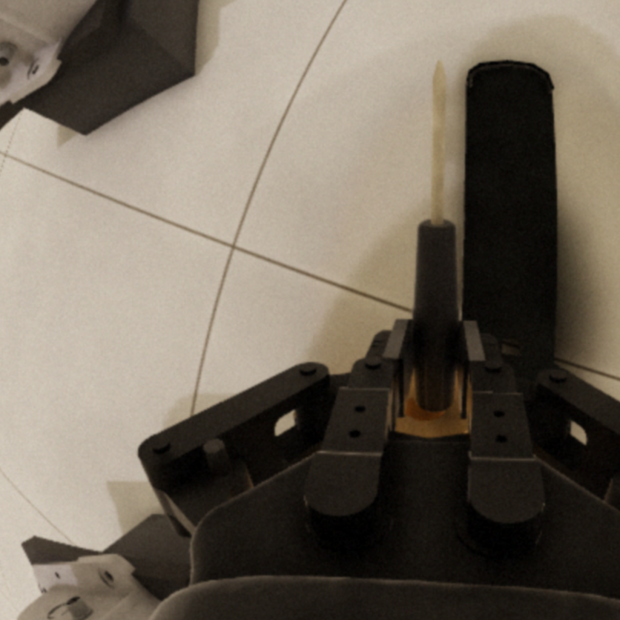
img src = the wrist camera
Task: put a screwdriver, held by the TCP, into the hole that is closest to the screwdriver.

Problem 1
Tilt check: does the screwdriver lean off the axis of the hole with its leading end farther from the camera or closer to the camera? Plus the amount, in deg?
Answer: 7° farther

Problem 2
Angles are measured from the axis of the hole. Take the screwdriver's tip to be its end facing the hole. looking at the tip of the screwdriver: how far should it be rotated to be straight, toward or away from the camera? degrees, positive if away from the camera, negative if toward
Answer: -7°

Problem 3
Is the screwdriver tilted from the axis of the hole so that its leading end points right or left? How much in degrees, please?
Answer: 1° right

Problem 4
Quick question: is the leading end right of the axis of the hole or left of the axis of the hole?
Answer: Right

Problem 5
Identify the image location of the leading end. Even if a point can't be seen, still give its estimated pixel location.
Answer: (434, 402)

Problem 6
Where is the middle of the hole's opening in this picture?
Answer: (424, 407)

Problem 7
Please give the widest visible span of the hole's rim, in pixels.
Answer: 42

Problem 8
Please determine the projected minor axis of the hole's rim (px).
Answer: 25

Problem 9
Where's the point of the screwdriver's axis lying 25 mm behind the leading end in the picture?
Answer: (435, 358)

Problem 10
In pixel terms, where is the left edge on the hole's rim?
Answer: (402, 406)

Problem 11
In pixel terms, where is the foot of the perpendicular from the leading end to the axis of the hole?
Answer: (424, 402)
